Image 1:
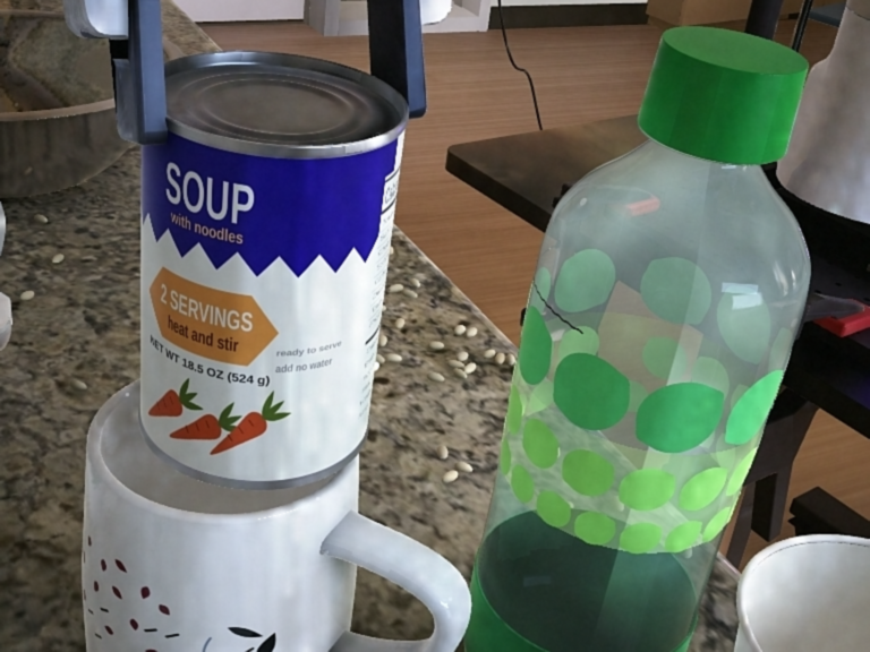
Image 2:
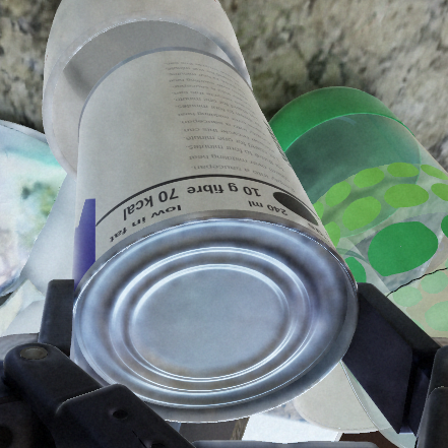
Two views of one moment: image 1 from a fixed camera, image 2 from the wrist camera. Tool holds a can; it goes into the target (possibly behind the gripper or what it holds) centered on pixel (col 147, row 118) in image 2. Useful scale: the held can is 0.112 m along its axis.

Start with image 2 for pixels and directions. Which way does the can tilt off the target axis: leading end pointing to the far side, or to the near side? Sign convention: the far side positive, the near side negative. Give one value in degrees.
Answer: -1
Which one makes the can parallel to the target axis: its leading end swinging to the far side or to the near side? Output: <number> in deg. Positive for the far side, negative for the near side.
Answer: 1
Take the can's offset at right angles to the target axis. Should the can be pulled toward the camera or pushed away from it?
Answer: pulled
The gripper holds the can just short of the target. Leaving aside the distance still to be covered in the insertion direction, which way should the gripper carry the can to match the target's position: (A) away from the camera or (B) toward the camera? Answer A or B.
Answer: B
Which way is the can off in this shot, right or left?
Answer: It's off to the right.
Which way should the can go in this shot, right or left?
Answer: It should go left.
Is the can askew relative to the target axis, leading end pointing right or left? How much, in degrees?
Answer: 1° left
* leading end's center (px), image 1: (255, 418)
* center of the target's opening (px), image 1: (226, 432)
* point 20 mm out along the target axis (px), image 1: (227, 382)
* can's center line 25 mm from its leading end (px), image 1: (259, 354)
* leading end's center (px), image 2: (168, 134)
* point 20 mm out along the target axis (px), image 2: (150, 140)
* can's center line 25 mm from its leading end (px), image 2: (174, 164)
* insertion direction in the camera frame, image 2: [0.01, -0.56, 0.83]
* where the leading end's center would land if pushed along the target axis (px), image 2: (166, 127)
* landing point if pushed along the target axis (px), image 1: (255, 433)
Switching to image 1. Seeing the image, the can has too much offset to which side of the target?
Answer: The right
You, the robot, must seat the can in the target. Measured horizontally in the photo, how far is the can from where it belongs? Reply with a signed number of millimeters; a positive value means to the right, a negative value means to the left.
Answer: +9.5 mm
